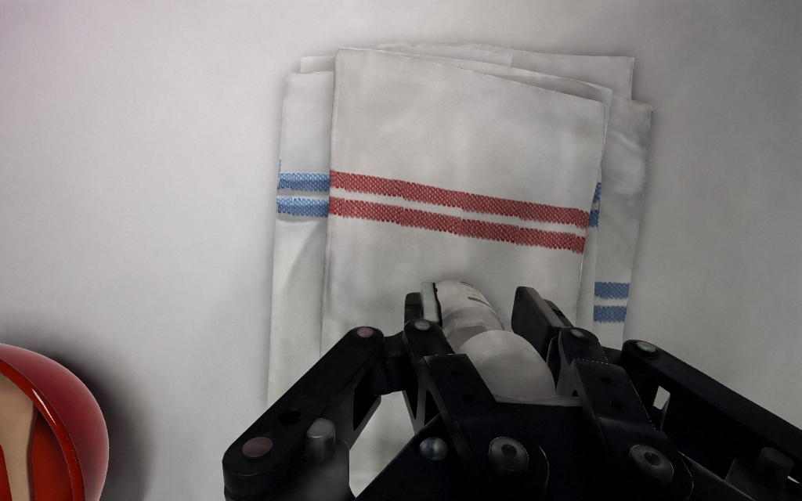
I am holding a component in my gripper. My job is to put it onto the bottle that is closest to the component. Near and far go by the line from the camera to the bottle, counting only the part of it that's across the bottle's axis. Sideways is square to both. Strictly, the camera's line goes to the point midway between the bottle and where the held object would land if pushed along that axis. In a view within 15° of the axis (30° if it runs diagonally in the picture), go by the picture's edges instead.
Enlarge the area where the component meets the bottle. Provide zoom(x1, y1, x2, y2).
zoom(410, 310, 580, 480)
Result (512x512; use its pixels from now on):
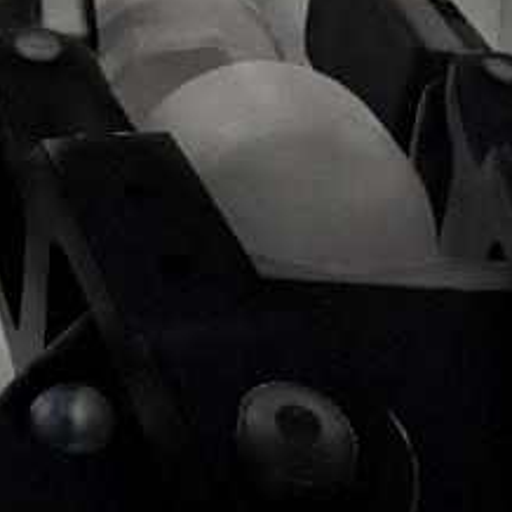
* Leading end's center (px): (259, 214)
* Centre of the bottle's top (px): (188, 133)
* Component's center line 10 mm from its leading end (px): (284, 246)
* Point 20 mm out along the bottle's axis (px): (218, 190)
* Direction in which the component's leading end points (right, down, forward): [0.00, 0.03, 1.00]
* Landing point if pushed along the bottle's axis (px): (206, 124)
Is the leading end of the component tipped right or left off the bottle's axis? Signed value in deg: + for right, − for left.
-3
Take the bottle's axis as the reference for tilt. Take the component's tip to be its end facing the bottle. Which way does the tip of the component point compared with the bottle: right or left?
Left
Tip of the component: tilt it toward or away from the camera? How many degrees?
Toward, 4°
